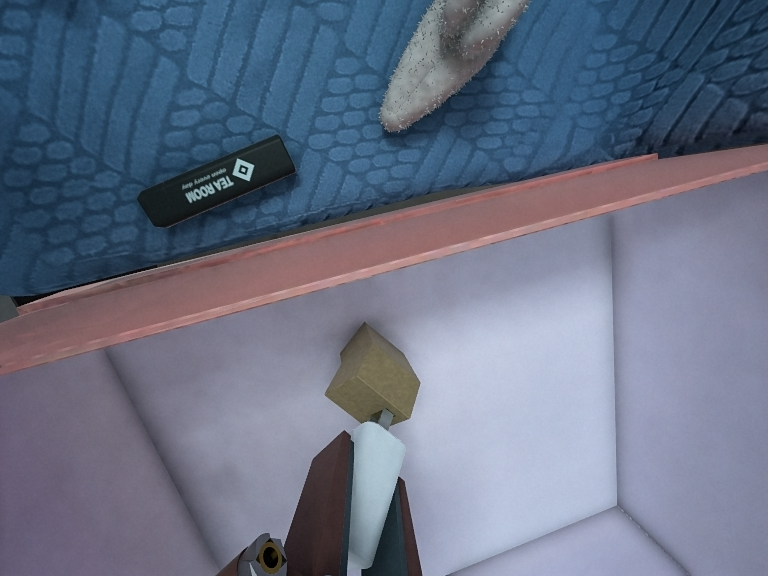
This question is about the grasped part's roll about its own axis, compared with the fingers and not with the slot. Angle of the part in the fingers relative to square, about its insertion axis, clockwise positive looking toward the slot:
-7°
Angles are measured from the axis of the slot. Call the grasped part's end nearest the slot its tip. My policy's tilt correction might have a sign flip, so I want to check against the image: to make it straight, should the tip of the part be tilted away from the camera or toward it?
The tip should be tilted toward the camera.
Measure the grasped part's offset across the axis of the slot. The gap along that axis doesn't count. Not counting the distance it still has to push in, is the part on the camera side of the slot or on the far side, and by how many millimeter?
On the camera side, 2 mm.
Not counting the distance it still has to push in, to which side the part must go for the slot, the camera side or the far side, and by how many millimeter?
To the far side, 2 mm.
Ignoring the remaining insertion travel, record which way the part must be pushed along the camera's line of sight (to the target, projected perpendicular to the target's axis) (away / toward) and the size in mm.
Away, 2 mm
